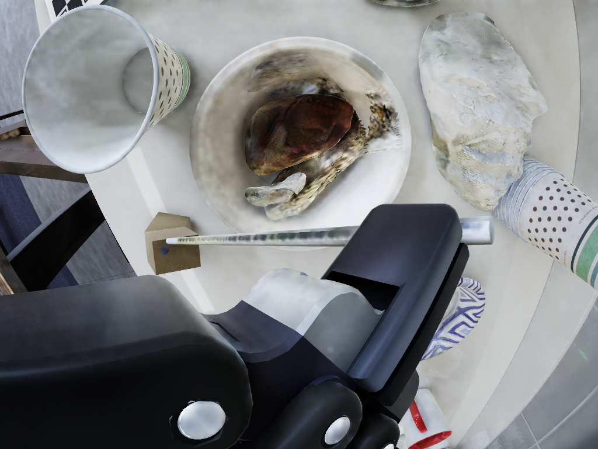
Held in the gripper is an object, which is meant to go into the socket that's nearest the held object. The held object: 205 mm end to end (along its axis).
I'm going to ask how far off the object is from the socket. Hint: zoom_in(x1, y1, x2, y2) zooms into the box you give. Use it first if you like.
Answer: zoom_in(120, 190, 220, 290)
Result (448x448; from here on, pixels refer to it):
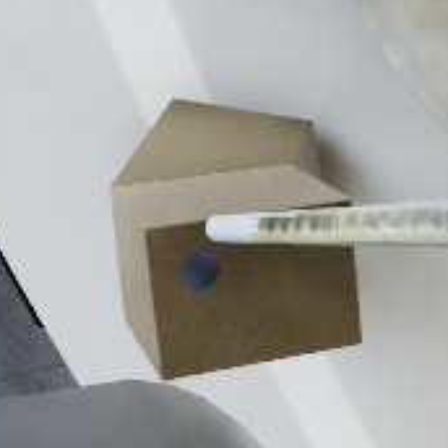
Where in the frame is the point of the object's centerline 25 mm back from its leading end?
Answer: (262, 227)
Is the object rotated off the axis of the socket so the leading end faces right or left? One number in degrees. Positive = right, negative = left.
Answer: -4
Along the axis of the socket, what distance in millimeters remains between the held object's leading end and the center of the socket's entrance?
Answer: 3 mm
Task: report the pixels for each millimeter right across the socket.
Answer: 5.6
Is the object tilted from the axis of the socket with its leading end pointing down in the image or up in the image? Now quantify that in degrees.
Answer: 12° down
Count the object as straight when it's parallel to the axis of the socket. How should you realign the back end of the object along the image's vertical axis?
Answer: Tilt it down
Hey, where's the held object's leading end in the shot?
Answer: (217, 228)
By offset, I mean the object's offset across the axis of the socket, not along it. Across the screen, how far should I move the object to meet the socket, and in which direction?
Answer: 3 mm to the left
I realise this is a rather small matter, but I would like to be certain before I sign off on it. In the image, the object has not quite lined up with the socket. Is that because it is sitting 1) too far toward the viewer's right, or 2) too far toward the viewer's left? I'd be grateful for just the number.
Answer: 1
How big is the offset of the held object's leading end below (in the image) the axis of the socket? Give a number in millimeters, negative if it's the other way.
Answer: -8
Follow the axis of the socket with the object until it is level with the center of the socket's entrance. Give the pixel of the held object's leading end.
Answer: (213, 224)
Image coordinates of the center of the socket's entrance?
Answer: (200, 271)
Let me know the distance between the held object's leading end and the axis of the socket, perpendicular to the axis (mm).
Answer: 8
